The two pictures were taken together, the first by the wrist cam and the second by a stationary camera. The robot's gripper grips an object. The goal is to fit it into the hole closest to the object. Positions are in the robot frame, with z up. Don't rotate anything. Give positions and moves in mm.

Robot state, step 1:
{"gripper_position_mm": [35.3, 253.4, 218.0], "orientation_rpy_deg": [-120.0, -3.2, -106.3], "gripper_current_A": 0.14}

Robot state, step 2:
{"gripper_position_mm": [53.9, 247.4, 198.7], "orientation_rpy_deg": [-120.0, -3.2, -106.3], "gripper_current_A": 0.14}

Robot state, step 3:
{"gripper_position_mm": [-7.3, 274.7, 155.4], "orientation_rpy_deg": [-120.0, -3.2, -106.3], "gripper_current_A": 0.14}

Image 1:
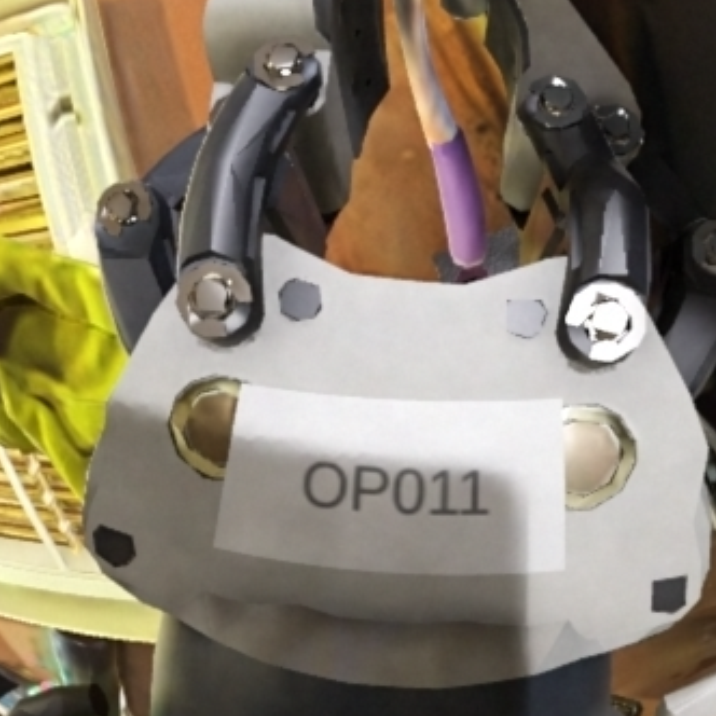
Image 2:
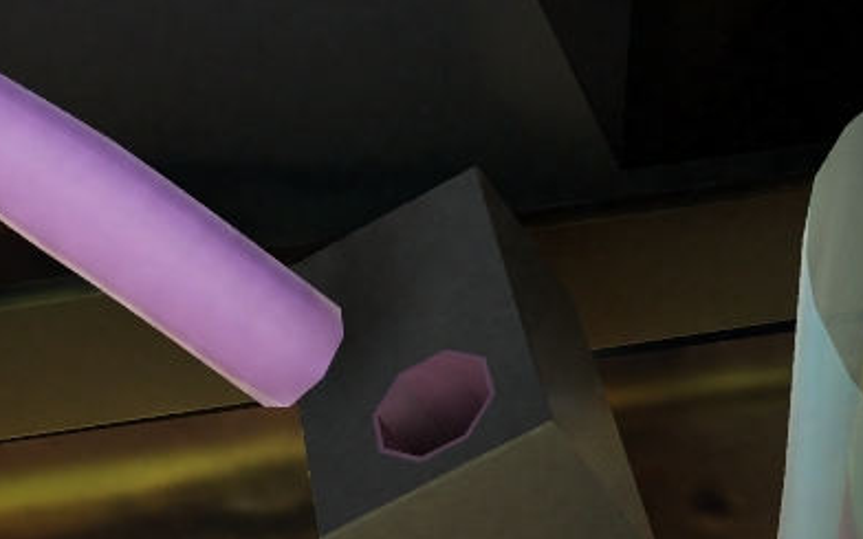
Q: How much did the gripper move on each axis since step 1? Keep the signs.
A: [-42.6, 21.3, -62.6]

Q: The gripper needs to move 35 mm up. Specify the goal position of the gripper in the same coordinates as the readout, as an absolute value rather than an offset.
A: [-7.3, 274.7, 190.4]
